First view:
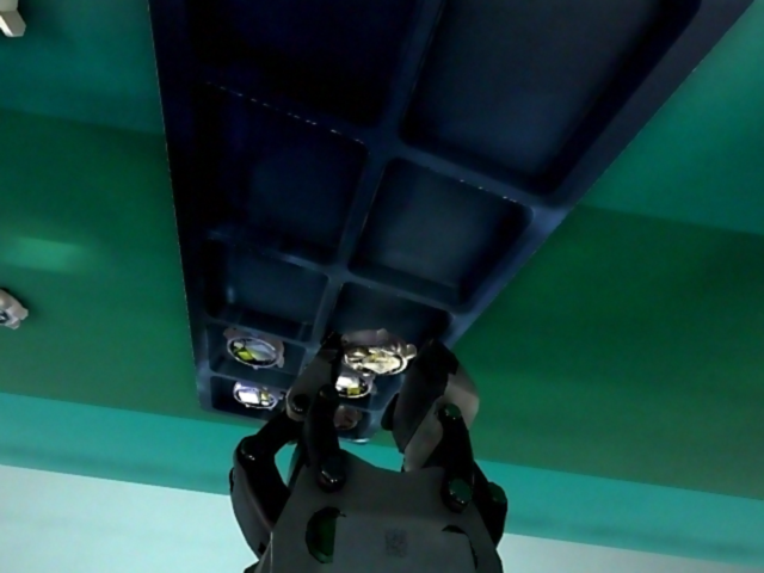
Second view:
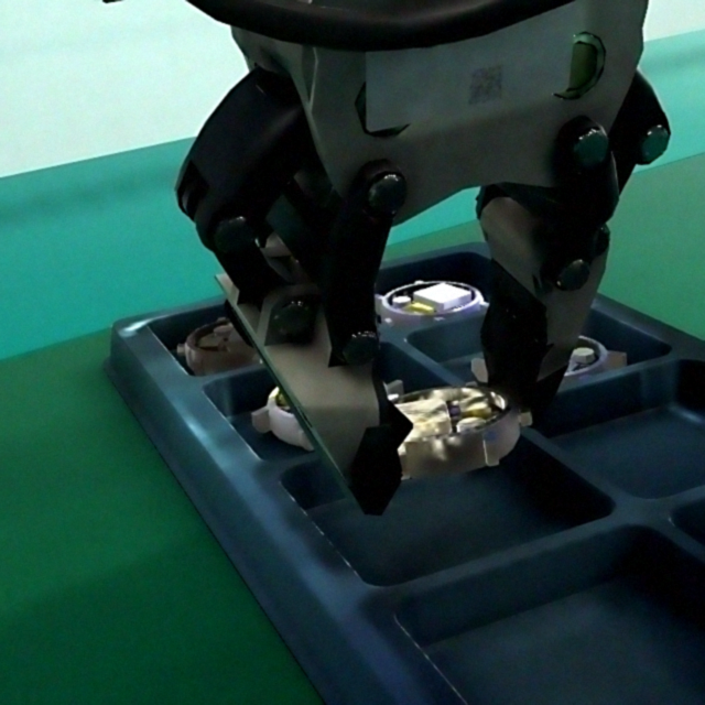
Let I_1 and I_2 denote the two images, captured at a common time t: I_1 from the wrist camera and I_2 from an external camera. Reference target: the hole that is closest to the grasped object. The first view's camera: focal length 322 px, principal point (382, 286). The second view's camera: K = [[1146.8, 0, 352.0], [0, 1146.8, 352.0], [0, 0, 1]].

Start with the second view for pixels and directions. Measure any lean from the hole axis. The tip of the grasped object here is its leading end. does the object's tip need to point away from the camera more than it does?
yes
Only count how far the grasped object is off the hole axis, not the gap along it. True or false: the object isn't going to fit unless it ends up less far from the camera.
True
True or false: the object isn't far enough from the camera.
False
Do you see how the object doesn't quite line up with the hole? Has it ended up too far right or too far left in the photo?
It's ended up too far right.
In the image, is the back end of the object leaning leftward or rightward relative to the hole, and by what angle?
Leftward, 5°
